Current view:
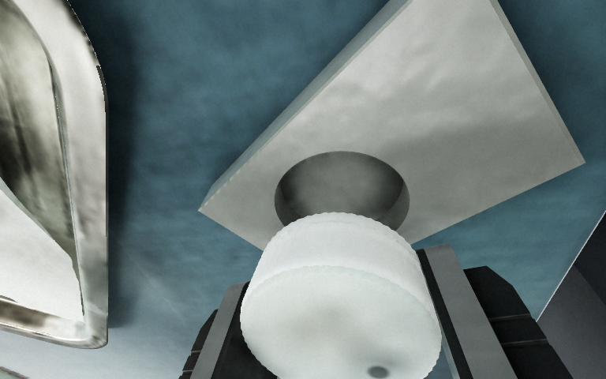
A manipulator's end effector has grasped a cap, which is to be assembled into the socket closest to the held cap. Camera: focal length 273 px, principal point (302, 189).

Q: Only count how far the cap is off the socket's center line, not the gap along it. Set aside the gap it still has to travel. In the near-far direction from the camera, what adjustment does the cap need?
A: Move it nearer the camera.

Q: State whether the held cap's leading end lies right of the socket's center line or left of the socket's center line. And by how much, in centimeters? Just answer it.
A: 0.04 cm left

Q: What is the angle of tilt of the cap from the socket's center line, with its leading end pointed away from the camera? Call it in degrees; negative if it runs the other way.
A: 14

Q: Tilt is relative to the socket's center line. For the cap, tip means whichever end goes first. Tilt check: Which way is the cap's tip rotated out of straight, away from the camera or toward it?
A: The tip is rotated 14° away from the camera.

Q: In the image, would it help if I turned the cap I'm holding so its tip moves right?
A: No
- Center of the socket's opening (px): (339, 208)
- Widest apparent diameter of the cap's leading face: 163 px
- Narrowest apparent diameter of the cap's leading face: 122 px
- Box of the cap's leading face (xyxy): [261, 210, 423, 333]
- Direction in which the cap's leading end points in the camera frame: [0.16, -0.44, 0.88]
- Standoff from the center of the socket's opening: 2.33 cm
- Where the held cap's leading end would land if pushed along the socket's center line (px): (338, 215)
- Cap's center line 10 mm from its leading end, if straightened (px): (338, 318)
